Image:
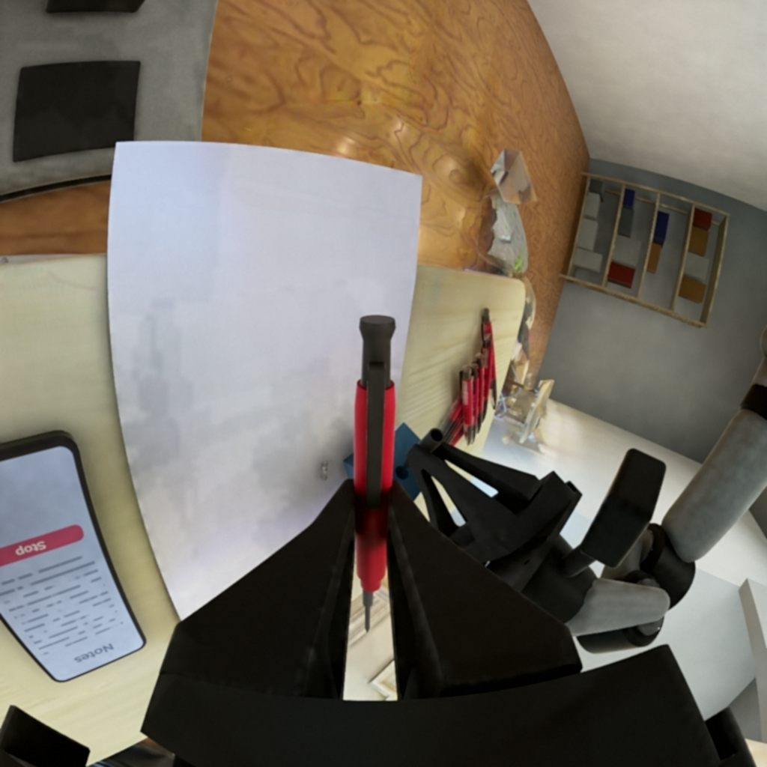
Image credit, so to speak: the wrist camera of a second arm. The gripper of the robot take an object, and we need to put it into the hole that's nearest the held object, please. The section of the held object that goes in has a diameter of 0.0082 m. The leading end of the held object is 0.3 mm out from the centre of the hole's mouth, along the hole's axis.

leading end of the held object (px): [404, 468]
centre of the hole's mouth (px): [401, 472]
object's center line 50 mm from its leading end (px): [435, 436]
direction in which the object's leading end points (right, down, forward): [-0.33, 0.56, 0.76]
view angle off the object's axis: 32°
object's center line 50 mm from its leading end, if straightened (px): [448, 436]
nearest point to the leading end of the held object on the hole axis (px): [402, 472]
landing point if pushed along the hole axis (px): [403, 468]
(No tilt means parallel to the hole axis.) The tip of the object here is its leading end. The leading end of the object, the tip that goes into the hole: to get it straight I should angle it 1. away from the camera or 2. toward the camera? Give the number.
2
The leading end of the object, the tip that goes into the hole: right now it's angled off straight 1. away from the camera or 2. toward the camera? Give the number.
1
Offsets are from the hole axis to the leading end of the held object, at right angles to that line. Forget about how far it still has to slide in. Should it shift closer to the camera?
Yes
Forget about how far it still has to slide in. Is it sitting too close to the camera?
No
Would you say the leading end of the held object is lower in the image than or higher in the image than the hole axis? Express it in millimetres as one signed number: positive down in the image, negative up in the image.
-2
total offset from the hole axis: 4 mm
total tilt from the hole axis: 12°
